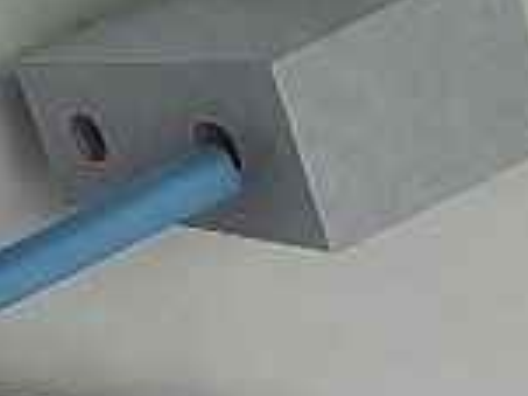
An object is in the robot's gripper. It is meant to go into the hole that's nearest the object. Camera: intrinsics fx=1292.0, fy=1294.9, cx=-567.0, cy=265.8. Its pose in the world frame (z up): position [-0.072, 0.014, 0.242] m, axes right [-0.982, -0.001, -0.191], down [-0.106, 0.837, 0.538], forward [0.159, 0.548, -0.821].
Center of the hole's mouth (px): [215, 149]
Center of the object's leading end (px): [222, 168]
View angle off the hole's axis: 58°
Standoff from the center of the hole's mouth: 5 mm
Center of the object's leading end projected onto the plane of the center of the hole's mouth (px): [252, 154]

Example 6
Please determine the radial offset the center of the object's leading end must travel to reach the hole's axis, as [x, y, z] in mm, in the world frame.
[2.1, 2.7, -6.3]

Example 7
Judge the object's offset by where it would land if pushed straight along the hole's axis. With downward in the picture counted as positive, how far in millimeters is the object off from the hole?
+3 mm

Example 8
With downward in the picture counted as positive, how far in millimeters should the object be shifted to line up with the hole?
-3 mm

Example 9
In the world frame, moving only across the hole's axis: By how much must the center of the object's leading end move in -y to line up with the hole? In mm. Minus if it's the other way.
-3

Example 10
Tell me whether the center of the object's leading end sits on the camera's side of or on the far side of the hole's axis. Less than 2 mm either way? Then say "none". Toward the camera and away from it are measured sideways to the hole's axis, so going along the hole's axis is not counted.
Camera's side

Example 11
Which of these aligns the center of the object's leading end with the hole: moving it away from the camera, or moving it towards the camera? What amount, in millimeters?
Away, 7 mm

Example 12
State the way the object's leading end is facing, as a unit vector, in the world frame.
[-0.83, -0.35, -0.43]

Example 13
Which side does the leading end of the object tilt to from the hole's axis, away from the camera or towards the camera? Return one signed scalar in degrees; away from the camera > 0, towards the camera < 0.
0
